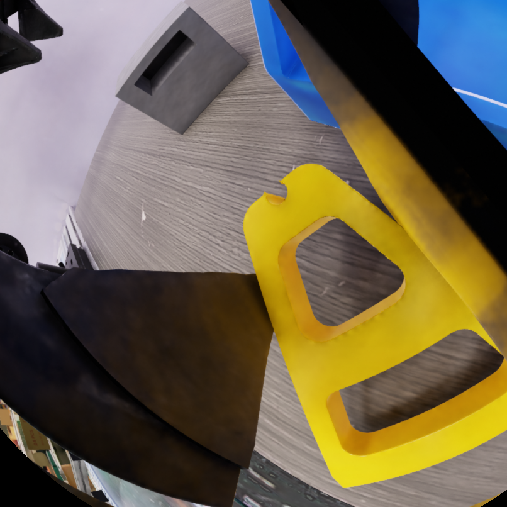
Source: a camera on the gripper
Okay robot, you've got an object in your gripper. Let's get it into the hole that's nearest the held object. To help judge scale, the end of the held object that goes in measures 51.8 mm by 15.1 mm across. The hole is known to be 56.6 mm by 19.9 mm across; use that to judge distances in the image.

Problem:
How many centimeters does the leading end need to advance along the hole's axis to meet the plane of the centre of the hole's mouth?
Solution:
Hard to tell at this size: roughly 14.90 to 17.20 cm. A closer look would settle it.
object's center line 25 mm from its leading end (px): (319, 248)
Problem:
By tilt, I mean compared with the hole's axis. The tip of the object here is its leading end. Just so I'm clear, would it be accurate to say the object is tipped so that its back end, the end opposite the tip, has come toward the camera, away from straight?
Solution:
No
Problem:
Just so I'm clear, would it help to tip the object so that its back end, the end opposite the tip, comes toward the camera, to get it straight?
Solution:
Yes
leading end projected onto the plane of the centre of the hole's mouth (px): (193, 53)
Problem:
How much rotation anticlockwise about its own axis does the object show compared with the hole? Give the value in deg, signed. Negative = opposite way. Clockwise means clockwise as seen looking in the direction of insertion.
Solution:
+1
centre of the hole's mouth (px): (164, 63)
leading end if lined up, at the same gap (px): (217, 217)
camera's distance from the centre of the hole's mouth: 22.1 cm
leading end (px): (281, 188)
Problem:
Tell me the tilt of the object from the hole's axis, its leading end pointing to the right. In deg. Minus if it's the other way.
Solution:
-2
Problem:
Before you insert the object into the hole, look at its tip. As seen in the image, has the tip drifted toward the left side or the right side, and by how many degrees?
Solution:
The left side, 2 degrees
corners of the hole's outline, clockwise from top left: (179, 29), (197, 44), (152, 96), (133, 84)
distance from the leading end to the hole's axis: 2.46 cm
